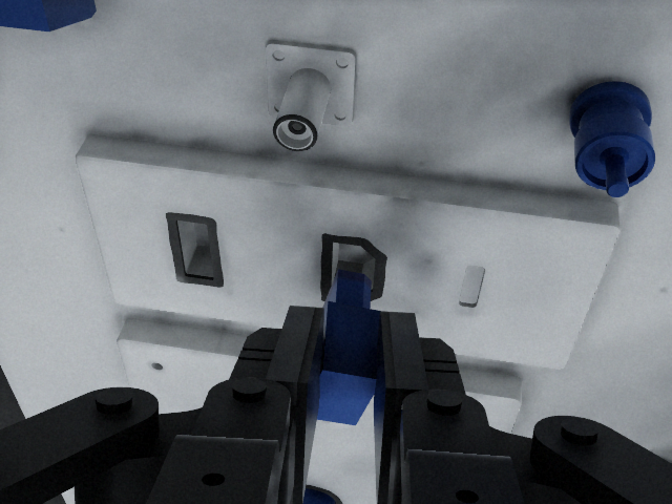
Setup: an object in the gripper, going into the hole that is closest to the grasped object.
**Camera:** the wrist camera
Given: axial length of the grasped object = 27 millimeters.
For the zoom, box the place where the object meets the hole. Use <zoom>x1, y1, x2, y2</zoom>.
<zoom>230, 150, 490, 410</zoom>
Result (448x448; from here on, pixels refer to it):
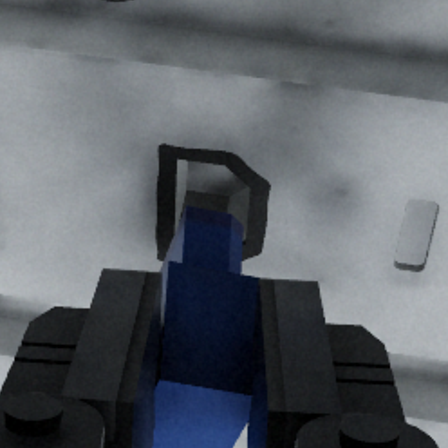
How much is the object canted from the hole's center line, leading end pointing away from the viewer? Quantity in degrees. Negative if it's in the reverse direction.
-5
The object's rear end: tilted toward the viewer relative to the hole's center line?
No
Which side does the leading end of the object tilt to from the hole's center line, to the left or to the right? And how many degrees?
6° left
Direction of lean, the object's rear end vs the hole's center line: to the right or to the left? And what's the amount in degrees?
6° right
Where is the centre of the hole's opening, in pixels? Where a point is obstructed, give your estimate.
(210, 212)
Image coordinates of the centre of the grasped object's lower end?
(201, 247)
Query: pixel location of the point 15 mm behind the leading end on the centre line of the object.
(194, 346)
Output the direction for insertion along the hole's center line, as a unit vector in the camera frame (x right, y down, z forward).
[0.16, -0.72, 0.68]
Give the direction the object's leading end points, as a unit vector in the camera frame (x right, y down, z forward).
[0.06, -0.79, 0.62]
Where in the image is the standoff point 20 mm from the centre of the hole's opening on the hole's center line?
(187, 330)
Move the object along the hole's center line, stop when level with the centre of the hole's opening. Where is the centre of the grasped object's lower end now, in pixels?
(208, 210)
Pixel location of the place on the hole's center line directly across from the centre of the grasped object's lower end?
(203, 249)
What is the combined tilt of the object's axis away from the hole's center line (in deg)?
8
